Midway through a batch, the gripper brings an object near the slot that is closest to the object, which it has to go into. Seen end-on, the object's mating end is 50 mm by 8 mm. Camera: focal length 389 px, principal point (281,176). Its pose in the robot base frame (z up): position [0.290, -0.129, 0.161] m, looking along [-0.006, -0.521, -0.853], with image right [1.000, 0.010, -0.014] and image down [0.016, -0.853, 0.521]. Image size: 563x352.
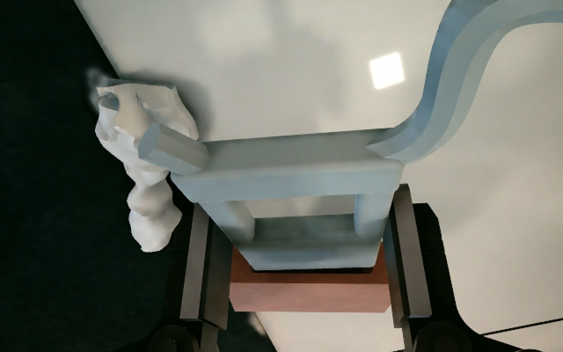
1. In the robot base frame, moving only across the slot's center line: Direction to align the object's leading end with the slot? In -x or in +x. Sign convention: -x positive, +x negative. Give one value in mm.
0.6
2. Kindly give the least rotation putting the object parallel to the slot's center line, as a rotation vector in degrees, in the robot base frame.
[-6, 3, -7]
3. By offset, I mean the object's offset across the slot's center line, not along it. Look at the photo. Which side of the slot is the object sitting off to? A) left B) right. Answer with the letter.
B
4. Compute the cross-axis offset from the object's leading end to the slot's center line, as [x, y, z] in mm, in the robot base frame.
[-0.6, 0.7, -1.6]
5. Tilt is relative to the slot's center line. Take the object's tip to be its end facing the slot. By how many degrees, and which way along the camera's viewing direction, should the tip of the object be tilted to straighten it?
8° toward the camera
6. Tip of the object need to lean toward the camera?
Yes
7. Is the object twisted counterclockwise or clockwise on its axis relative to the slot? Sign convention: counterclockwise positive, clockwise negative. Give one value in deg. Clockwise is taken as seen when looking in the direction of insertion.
0
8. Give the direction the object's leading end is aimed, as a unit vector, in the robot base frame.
[0.14, -0.84, -0.52]
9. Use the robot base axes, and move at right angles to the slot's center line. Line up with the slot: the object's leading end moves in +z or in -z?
-z
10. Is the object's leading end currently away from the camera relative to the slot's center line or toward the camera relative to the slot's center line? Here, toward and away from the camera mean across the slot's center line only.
Toward
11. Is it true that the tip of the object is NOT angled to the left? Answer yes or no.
yes
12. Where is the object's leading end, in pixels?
(313,260)
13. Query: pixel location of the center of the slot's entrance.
(310,261)
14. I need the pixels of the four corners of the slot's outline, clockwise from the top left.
(250,249), (370,249), (373,274), (248,272)
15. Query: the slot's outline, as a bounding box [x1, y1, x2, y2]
[248, 249, 373, 274]
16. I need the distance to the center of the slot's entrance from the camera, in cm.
17.1 cm
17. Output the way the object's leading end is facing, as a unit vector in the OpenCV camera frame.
[0.14, 0.45, 0.88]
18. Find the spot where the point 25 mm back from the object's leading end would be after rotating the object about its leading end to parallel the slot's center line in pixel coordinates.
(316,234)
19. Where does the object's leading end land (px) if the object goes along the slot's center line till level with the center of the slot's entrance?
(312,265)
